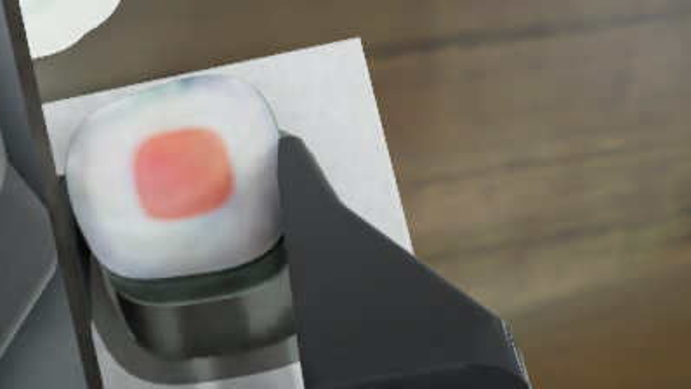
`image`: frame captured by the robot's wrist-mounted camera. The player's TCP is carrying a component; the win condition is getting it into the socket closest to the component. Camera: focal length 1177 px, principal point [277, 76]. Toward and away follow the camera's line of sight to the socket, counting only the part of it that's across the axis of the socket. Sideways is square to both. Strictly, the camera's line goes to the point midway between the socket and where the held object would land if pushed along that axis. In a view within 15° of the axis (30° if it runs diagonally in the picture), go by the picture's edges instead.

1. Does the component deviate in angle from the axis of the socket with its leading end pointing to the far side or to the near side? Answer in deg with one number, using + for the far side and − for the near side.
+3
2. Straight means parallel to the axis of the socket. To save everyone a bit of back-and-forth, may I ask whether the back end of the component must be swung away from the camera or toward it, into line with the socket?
Away
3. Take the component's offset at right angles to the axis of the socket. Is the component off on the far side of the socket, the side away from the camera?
Yes
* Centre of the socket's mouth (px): [215, 251]
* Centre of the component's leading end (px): [194, 205]
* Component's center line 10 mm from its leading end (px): [184, 181]
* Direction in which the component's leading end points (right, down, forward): [0.08, 0.47, 0.88]
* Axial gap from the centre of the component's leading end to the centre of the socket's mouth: 16.7 mm
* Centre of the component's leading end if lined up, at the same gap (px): [198, 212]
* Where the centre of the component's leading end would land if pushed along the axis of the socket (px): [211, 244]
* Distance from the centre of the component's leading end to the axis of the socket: 1.5 mm
